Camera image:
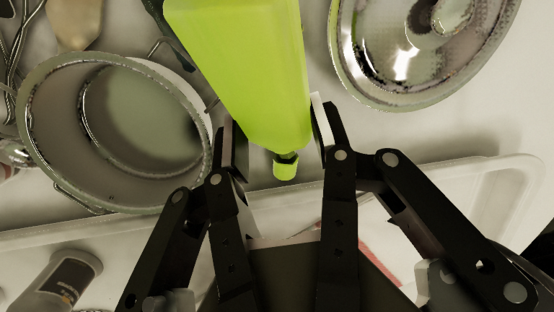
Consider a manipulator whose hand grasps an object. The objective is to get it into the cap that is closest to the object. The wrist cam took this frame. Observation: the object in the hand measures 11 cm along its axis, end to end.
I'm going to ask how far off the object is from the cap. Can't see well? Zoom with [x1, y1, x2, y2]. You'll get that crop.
[250, 70, 350, 170]
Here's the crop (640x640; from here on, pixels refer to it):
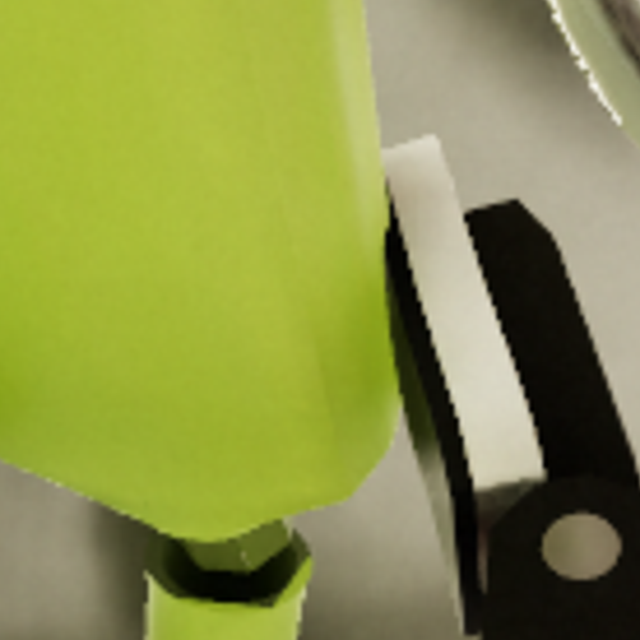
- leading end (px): [235, 516]
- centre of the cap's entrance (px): [228, 557]
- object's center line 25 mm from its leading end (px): [192, 406]
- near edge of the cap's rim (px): [224, 603]
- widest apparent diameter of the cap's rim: 138 px
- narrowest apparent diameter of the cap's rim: 88 px
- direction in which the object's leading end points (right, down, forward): [0.21, 0.41, 0.89]
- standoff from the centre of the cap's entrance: 6.0 mm
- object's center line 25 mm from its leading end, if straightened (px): [253, 327]
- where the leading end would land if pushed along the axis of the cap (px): [231, 556]
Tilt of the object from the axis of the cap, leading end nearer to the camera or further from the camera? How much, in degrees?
26° further
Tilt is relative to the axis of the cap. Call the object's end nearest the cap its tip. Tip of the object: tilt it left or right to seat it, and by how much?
Left by 12°
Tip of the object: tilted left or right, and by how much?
Right by 12°
